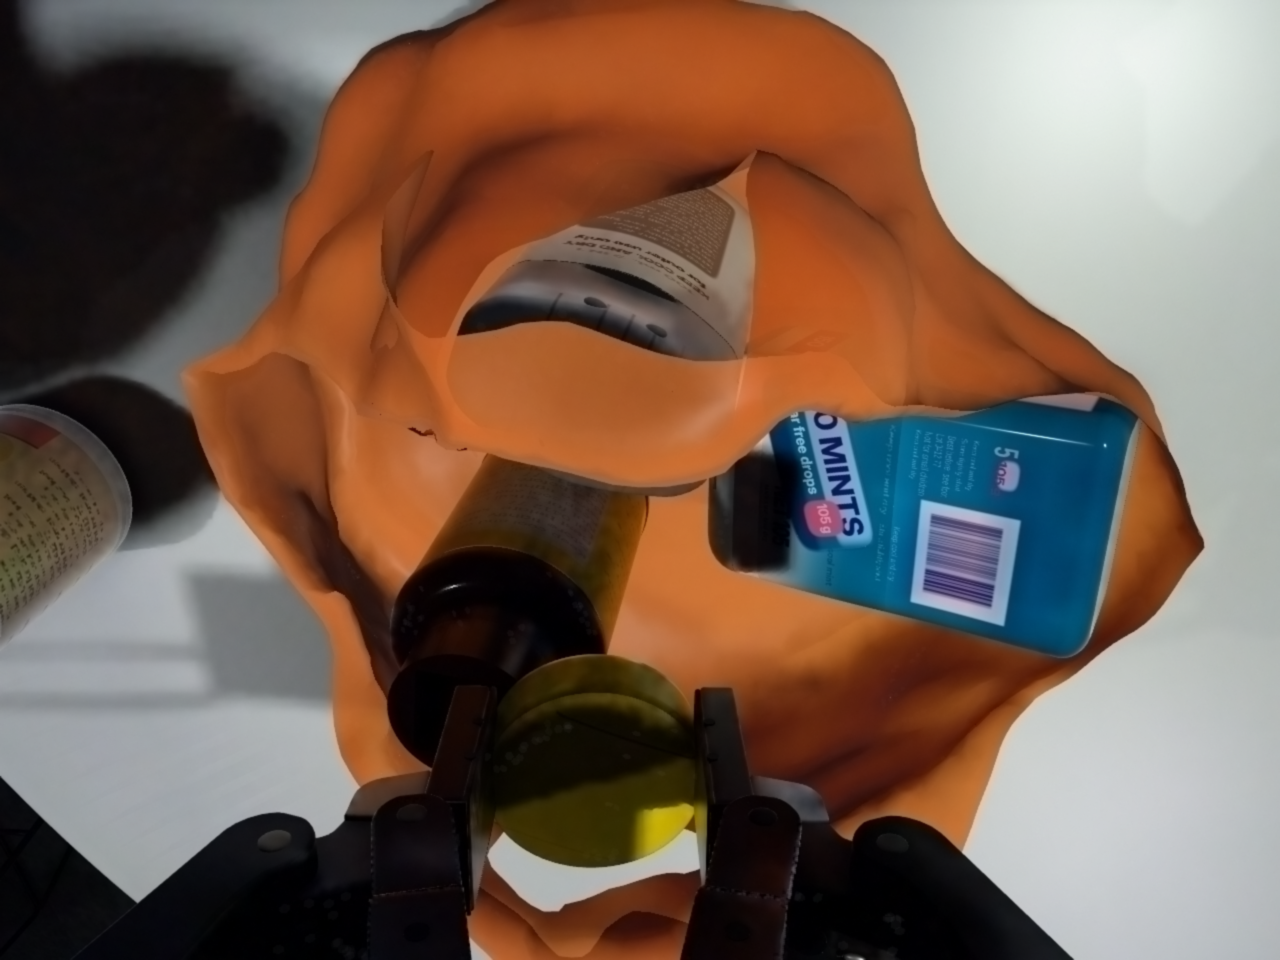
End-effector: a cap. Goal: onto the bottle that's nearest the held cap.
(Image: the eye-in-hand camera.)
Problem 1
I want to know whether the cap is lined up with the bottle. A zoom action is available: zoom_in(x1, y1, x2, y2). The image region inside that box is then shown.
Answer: zoom_in(390, 310, 1040, 960)
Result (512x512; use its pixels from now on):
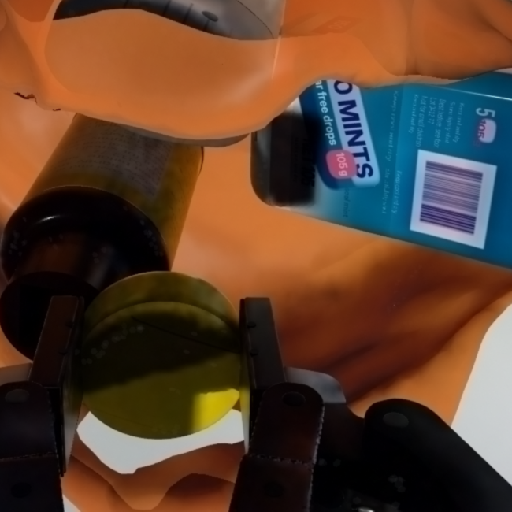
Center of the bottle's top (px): (58, 322)
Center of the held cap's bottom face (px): (160, 336)
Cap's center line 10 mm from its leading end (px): (161, 365)
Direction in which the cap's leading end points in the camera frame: [-0.05, -0.46, 0.89]
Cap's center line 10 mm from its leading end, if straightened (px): (152, 364)
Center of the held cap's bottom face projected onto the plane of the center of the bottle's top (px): (165, 318)
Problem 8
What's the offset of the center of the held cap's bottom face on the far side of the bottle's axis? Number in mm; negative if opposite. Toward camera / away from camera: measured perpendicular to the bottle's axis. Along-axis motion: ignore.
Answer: -13.4
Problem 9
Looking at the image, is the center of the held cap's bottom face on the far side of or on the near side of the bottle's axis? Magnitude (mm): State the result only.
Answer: 13.4 mm to the near side
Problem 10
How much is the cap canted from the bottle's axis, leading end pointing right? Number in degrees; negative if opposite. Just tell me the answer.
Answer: -11
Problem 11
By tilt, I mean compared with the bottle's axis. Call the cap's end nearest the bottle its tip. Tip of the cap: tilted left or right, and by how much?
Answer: Left by 11°
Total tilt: 11 degrees
